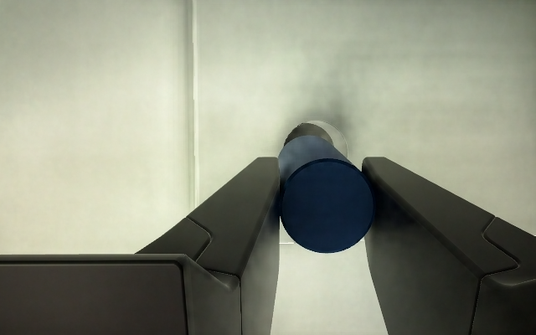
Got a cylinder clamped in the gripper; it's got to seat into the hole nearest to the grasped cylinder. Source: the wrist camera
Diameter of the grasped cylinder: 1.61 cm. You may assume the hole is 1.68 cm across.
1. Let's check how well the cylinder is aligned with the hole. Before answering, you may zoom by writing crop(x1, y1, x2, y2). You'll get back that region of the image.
crop(240, 70, 440, 270)
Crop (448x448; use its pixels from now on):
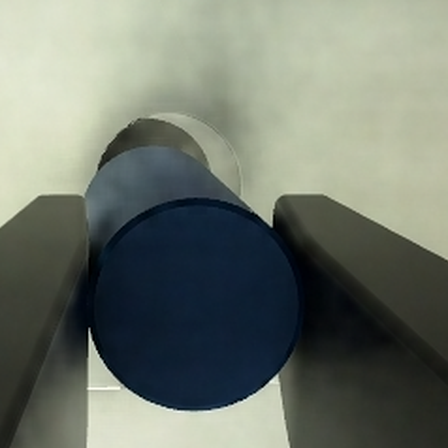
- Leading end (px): (153, 218)
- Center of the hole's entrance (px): (168, 186)
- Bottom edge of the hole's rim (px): (168, 259)
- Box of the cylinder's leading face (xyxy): [80, 145, 226, 290]
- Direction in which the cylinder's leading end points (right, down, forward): [0.00, -0.13, 0.99]
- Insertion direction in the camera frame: [-0.12, -0.03, 0.99]
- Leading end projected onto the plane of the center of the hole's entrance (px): (142, 216)
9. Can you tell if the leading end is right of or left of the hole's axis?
Left
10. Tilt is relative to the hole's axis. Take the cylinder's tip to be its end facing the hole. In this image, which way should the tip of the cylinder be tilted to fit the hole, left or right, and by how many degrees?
Left, 7 degrees
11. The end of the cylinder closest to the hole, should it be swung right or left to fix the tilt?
It should be swung left.
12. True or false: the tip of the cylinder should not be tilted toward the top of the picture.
True
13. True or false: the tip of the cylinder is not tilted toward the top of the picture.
False
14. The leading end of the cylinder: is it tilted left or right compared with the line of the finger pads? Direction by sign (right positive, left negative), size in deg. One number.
0
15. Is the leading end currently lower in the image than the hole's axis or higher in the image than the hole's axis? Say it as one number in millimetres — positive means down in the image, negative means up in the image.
+3.5
